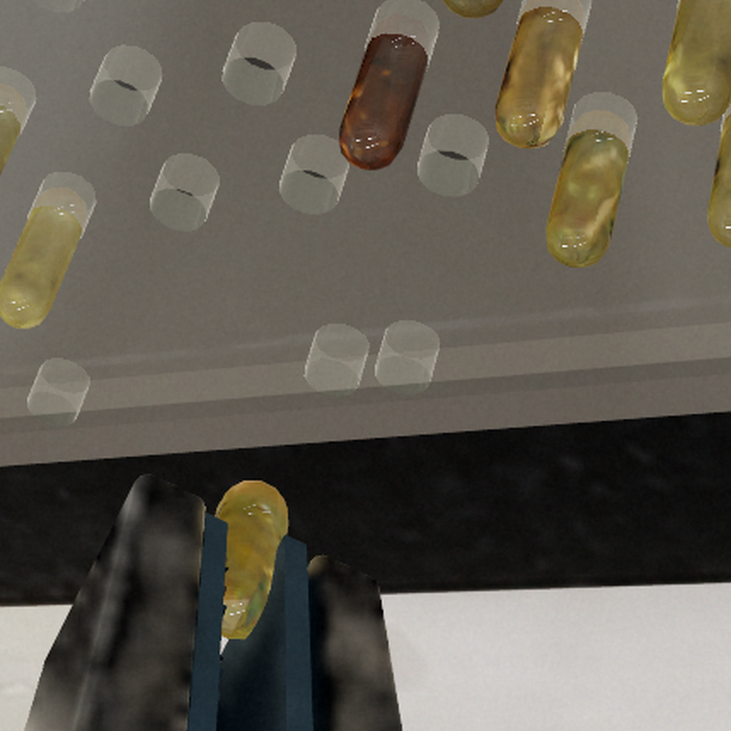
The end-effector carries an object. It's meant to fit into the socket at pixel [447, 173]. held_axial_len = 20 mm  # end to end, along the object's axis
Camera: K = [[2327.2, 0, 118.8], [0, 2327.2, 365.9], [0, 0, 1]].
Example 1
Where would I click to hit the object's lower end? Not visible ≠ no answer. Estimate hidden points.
[256, 497]
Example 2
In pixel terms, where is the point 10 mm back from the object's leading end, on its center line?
[244, 558]
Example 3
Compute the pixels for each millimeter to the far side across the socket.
7.1
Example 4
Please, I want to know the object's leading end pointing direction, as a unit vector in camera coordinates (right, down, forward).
[0.15, -0.45, 0.88]
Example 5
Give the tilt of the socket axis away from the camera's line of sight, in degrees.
45°
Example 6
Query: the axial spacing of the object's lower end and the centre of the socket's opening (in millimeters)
49.4 mm
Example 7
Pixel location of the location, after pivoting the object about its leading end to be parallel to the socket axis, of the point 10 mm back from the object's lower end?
[227, 590]
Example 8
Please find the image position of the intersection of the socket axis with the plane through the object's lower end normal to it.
[339, 560]
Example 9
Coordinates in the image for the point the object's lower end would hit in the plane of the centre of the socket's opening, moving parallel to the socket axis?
[377, 113]
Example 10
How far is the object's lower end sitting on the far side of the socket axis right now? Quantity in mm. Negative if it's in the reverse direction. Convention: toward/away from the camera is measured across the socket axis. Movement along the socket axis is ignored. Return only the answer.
-5.4
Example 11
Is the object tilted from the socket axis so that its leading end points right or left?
Left
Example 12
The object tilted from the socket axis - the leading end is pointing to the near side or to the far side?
Far side
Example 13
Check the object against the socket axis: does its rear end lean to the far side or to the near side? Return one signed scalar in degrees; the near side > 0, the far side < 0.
+23
